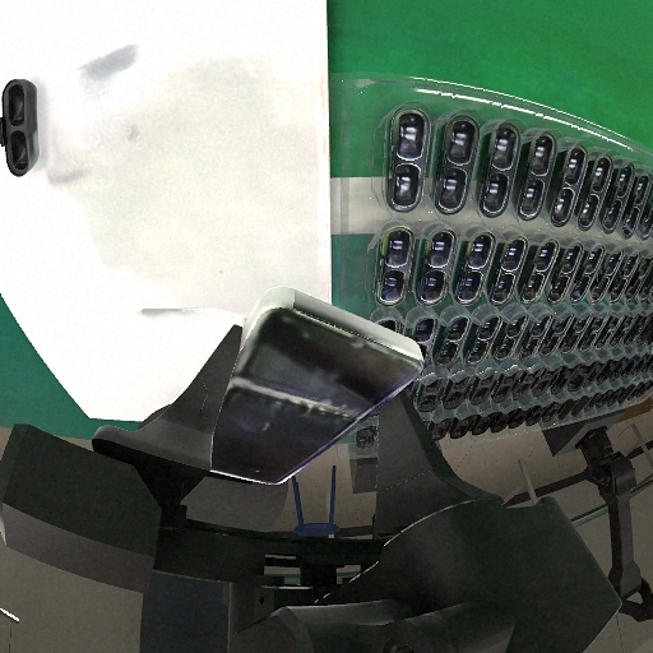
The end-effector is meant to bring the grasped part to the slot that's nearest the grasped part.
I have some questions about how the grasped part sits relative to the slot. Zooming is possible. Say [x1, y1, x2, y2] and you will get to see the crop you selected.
[40, 160, 420, 540]
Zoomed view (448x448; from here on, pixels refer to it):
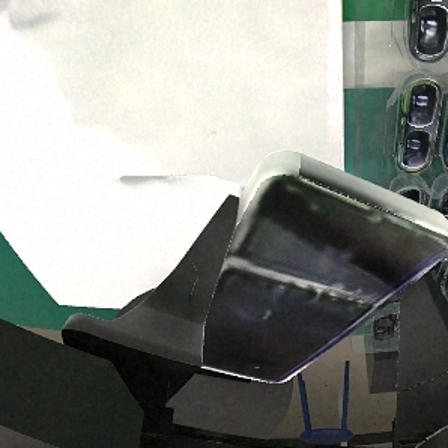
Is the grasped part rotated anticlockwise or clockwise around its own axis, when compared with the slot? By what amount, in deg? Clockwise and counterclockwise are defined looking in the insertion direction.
0°
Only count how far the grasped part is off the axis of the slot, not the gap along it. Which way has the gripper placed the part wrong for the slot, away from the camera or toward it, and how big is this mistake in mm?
Toward the camera, 7 mm.
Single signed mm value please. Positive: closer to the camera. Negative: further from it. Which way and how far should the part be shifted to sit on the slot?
-7
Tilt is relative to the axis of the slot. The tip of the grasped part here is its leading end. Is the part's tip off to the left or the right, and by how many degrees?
The left, 7°
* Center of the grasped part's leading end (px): [226, 365]
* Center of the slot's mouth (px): [198, 365]
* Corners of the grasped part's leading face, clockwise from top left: [175, 344], [275, 368], [275, 384], [172, 361]
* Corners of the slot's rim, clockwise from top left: [146, 345], [252, 367], [251, 383], [142, 361]
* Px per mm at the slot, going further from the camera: 1.2
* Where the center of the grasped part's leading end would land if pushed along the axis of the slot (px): [218, 382]
